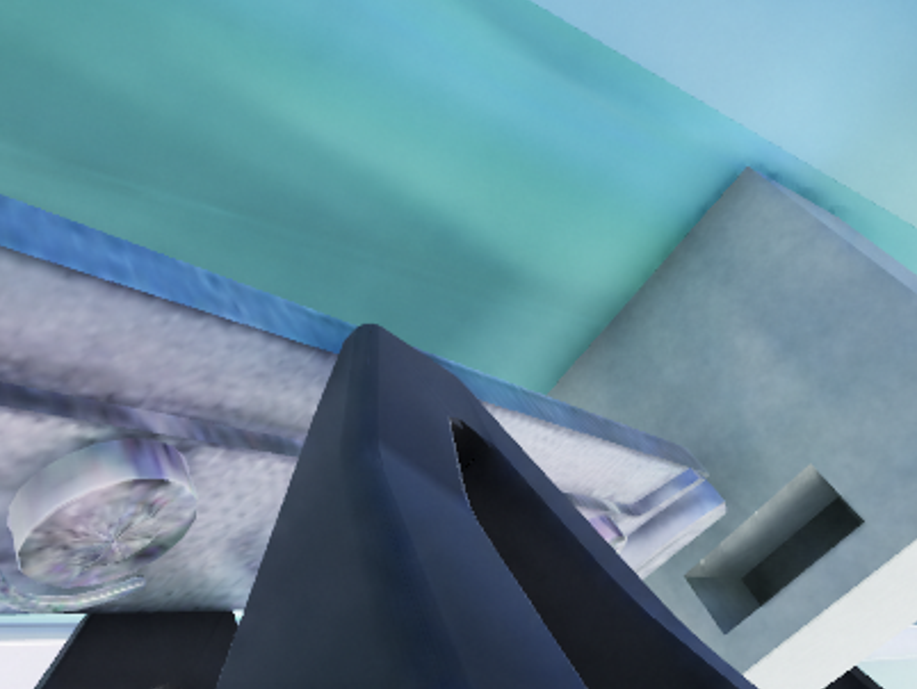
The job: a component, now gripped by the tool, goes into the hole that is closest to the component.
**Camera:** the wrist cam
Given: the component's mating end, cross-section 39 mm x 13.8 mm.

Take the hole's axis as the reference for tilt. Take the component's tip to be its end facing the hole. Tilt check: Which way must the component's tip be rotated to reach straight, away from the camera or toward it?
The tip must be rotated 13.5° toward the camera.
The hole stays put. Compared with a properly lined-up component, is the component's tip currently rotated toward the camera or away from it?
The tip is rotated 13.5° away from the camera.
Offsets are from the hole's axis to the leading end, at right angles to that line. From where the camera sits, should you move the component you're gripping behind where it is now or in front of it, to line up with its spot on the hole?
In front
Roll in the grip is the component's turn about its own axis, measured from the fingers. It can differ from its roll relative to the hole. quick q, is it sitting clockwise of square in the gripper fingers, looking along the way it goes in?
no
